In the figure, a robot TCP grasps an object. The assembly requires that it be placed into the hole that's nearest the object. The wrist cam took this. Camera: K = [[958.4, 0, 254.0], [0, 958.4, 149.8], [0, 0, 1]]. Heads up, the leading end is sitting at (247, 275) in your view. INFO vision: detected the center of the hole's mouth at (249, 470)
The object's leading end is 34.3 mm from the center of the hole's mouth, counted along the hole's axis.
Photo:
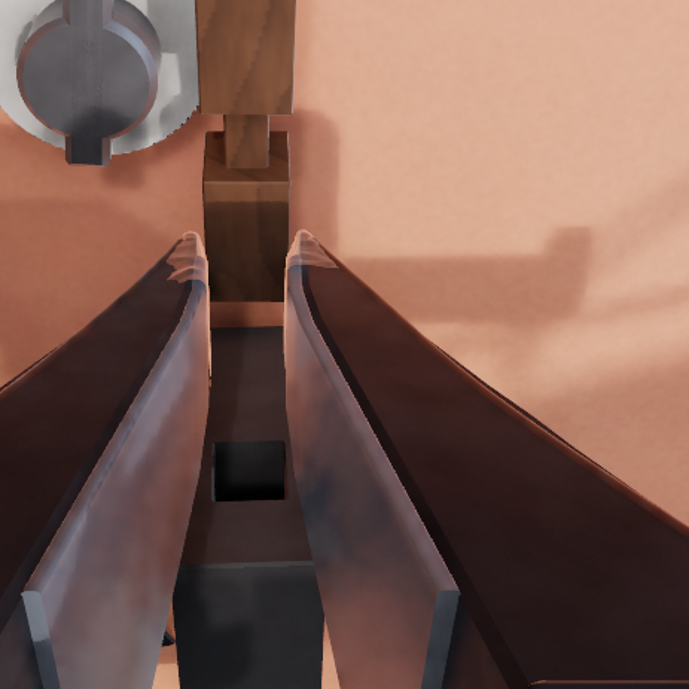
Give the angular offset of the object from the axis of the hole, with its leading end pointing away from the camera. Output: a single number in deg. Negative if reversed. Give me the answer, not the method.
7
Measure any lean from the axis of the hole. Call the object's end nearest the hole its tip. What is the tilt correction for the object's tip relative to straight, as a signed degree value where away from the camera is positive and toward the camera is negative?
-7°
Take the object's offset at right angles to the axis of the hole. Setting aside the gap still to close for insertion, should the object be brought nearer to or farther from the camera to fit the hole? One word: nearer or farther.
nearer
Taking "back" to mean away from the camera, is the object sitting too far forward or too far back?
too far back
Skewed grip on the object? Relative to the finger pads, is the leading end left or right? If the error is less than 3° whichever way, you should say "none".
none
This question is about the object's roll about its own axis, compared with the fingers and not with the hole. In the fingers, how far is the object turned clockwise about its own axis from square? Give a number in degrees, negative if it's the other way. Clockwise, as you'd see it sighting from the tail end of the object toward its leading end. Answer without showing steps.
0
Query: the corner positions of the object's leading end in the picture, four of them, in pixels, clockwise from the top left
(210, 248), (285, 248), (286, 303), (206, 303)
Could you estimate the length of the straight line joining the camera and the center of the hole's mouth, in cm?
14.7 cm
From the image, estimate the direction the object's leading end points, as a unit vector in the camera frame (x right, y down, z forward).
[0.00, 0.79, 0.61]
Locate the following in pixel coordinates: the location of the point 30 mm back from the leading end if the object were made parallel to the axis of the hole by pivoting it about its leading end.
(242, 63)
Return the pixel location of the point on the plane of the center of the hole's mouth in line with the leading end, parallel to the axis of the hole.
(251, 461)
